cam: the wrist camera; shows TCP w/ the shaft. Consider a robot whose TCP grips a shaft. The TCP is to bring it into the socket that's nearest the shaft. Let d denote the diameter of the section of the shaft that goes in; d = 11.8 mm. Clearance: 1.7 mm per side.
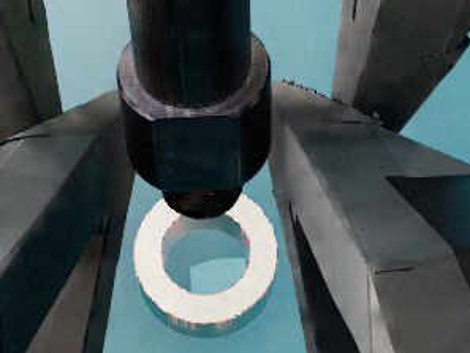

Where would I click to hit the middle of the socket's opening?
[205, 251]

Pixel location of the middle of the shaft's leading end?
[201, 191]

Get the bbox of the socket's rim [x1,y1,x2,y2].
[161, 209, 249, 294]

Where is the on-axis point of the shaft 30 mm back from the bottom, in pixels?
[190, 47]

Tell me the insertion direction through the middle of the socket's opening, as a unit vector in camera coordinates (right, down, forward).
[0.01, 0.48, 0.88]

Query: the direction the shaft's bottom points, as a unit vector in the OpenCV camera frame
[0.04, 0.70, 0.72]

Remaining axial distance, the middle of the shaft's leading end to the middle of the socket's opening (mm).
34.3 mm

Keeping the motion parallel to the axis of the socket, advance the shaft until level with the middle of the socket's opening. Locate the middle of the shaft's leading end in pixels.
[205, 264]

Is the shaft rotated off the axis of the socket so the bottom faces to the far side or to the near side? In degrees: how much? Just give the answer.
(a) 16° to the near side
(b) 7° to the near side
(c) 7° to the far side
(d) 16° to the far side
a

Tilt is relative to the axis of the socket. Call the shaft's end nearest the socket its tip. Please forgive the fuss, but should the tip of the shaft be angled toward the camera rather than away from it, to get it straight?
No

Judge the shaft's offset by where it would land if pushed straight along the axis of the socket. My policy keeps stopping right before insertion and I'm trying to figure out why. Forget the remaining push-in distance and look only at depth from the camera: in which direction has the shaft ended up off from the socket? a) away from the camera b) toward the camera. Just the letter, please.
b

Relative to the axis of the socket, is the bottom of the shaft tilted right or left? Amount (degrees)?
right, 1°

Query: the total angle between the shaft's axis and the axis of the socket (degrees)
16°
